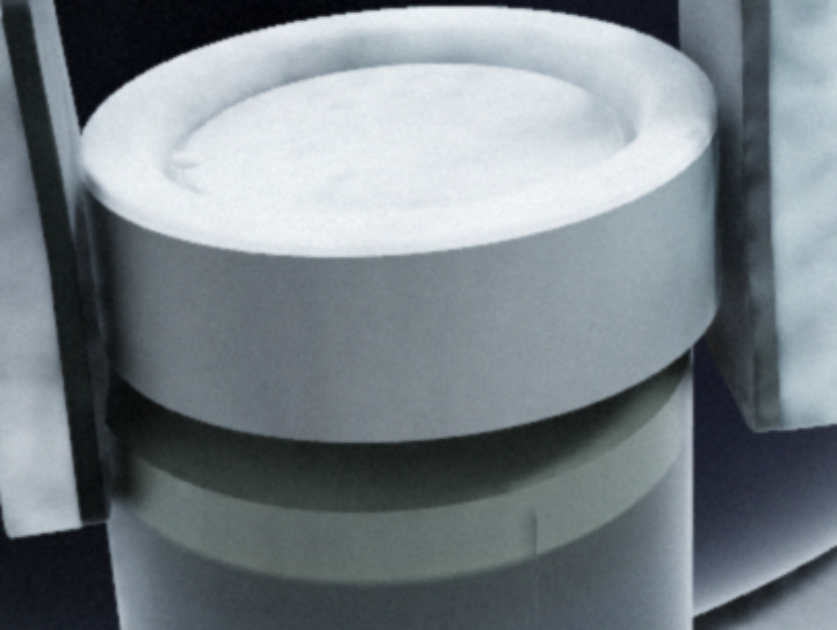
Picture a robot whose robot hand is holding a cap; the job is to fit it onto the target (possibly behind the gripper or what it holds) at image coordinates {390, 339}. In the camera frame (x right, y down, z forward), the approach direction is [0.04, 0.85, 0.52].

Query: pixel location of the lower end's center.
[411, 295]
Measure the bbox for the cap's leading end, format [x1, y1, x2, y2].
[102, 176, 719, 442]
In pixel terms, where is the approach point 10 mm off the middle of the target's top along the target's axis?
[379, 207]
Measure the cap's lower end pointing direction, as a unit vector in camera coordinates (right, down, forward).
[0.06, 0.90, 0.44]
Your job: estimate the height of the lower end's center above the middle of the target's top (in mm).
4.5 mm
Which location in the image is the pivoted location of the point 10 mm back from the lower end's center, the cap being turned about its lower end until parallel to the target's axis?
[401, 160]
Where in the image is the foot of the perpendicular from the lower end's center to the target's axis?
[385, 280]
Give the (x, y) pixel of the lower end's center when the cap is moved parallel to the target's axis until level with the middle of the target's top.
[415, 354]
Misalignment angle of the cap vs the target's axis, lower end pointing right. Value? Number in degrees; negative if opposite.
0.8
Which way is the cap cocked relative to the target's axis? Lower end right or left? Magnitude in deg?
right, 0.8°
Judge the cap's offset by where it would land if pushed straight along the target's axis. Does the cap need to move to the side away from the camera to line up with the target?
Yes
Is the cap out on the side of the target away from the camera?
No
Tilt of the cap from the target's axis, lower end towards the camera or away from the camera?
towards
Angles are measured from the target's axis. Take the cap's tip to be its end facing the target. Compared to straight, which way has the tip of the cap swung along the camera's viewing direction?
Toward the camera
